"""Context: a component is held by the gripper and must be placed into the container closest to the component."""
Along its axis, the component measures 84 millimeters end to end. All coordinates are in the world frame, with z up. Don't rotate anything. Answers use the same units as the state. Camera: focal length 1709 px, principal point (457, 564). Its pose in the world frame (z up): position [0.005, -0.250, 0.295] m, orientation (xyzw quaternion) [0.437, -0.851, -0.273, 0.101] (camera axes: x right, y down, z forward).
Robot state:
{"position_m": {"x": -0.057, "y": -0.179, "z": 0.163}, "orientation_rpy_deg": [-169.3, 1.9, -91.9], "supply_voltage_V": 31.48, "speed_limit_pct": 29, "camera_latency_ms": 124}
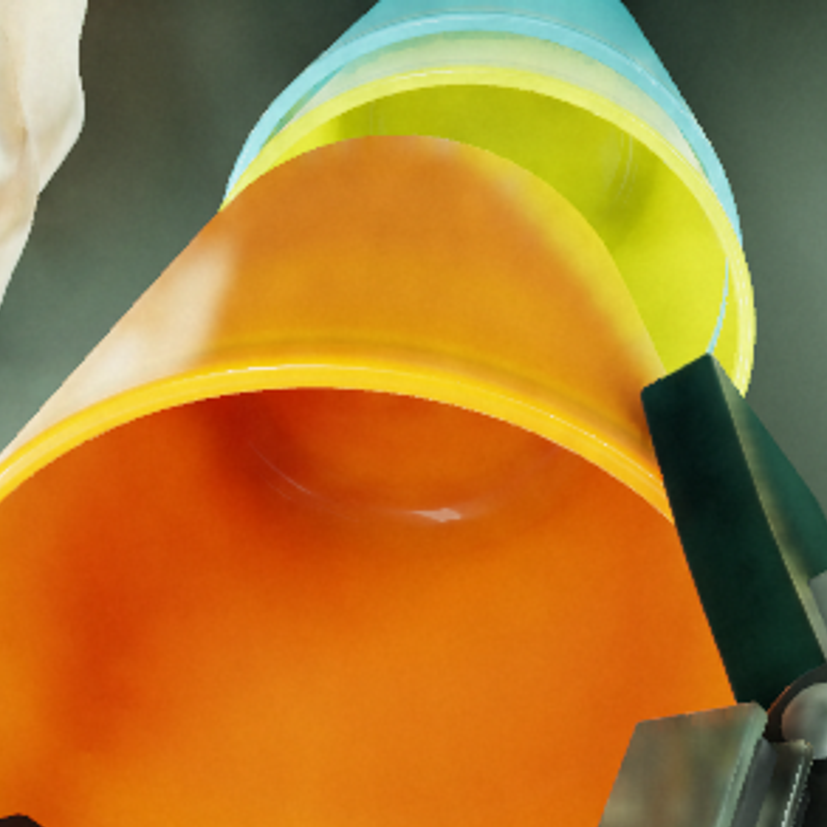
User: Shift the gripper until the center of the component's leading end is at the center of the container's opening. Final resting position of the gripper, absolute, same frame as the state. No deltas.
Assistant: {"x": -0.069, "y": -0.179, "z": 0.144}
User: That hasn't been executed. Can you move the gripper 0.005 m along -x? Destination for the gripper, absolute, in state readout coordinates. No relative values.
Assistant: {"x": -0.062, "y": -0.179, "z": 0.163}
